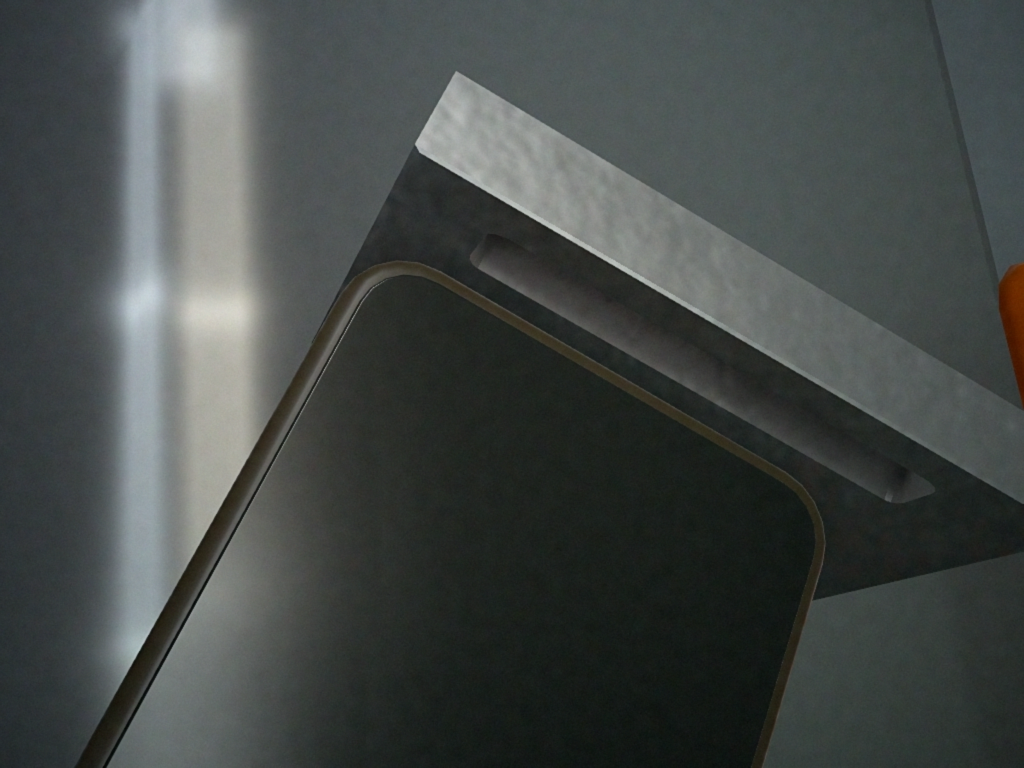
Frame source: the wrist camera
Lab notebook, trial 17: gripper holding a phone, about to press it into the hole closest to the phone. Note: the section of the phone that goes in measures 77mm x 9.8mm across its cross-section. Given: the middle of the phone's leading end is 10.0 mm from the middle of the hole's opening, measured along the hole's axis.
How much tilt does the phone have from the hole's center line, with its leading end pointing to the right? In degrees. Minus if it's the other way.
0
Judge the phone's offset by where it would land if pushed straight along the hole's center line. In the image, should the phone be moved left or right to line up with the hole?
Right
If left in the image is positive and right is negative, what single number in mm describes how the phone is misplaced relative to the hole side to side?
+12.8 mm
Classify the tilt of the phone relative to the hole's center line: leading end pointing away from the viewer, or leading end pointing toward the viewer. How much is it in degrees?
0°
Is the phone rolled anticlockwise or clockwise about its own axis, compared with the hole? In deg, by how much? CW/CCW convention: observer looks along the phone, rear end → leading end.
Clockwise, 1°
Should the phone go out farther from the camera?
Yes
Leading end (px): [609, 381]
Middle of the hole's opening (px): [706, 376]
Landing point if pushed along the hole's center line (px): [632, 324]
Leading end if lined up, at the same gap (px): [685, 433]
